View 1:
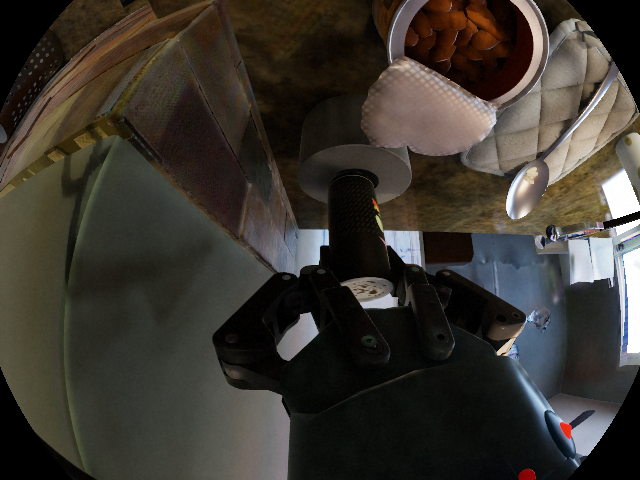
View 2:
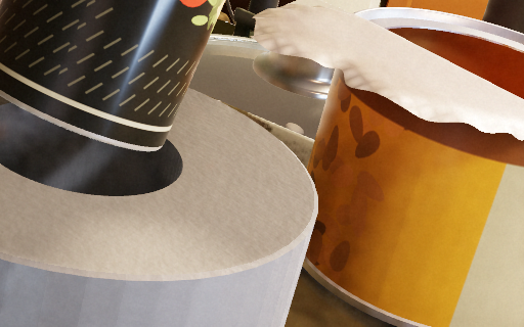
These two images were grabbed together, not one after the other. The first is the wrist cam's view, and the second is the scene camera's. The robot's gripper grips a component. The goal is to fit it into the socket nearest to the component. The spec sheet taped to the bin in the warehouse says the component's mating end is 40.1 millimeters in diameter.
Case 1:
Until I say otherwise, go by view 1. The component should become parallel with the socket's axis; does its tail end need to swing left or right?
Left

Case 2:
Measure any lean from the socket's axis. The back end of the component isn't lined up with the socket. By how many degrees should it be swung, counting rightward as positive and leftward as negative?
-5°

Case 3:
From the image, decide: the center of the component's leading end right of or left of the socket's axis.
Left

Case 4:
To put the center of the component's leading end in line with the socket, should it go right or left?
Right

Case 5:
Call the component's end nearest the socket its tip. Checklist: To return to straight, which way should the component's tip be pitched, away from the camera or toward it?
The tip should be pitched 16° toward the camera.

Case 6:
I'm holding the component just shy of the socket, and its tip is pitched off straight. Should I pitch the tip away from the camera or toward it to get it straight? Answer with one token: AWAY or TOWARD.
TOWARD
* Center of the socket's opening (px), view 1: [354, 182]
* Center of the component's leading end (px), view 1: [350, 189]
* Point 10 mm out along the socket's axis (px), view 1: [355, 192]
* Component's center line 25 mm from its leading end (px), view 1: [353, 211]
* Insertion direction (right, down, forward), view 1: [0.04, -0.95, 0.31]
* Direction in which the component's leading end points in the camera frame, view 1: [-0.02, -0.82, 0.57]
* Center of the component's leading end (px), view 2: [69, 109]
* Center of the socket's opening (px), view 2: [80, 144]
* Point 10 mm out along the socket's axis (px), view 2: [90, 99]
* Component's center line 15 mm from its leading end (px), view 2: [98, 39]
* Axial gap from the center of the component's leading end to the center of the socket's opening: 6.6 mm
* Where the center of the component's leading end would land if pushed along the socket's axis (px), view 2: [63, 138]
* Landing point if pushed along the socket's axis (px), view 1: [350, 182]
